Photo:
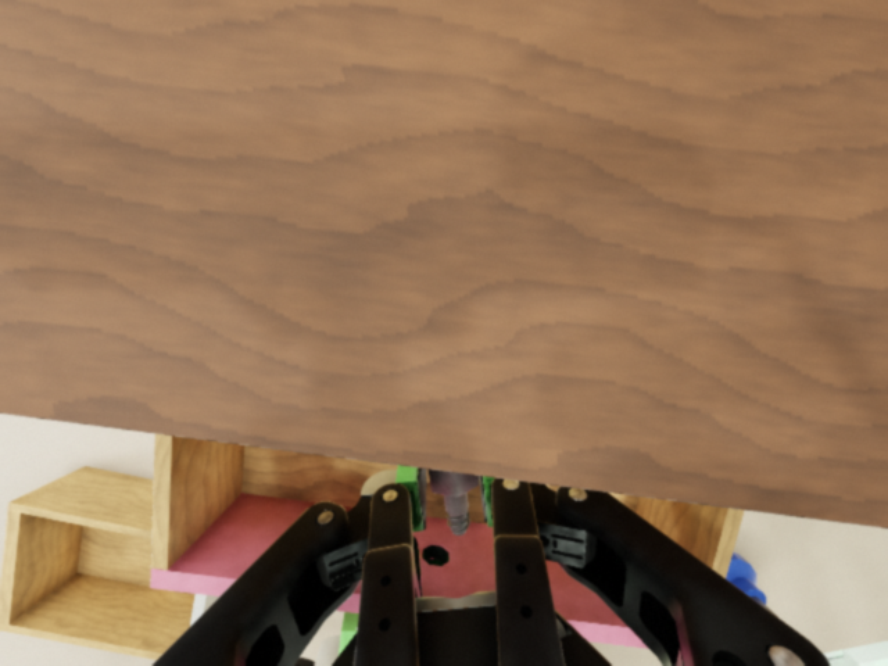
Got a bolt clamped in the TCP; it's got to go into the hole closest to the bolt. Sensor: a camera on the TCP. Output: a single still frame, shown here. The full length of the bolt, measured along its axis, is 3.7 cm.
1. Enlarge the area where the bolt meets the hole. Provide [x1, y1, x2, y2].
[410, 440, 570, 600]
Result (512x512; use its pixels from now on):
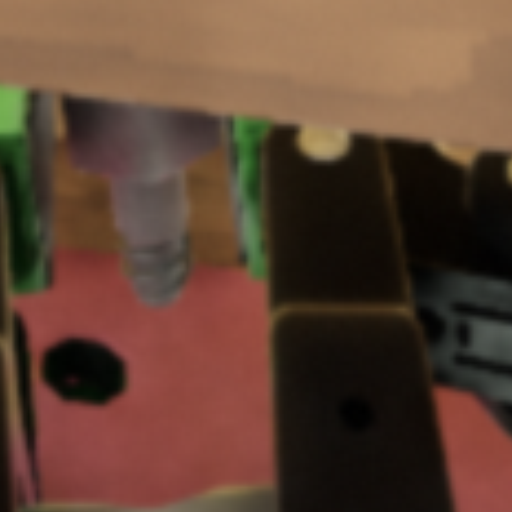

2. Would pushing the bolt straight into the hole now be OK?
Not yet. Tilt the bolt's rear end 14 deg right and 3 deg away from the camera, pivoting on its leading end. Shift the bolt 9 mm left and 4 mm towards the camera. Then slide it straight in.
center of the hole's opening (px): [84, 365]
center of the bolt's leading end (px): [160, 295]
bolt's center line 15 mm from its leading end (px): [148, 193]
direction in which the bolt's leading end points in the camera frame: [0.11, 0.98, 0.16]
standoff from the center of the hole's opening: 9 mm
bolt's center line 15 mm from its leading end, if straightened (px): [176, 192]
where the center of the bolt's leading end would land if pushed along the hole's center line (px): [150, 355]
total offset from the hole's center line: 10 mm
